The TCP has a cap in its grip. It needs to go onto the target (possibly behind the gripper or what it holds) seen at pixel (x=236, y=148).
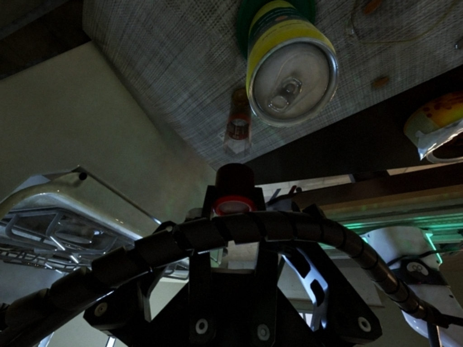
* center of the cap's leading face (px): [235, 176]
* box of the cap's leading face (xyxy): [216, 162, 254, 188]
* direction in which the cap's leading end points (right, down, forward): [0.02, -0.74, 0.67]
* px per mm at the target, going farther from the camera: 0.7
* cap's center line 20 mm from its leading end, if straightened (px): [233, 193]
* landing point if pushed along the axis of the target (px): [237, 150]
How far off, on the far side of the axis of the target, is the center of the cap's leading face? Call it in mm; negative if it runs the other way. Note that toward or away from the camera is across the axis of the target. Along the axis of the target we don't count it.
2
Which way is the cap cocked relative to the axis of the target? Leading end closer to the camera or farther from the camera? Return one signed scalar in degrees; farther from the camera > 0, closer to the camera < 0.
3
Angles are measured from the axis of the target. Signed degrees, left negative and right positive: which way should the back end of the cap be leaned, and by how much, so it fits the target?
-3°
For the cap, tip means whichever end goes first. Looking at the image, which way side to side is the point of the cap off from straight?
Left
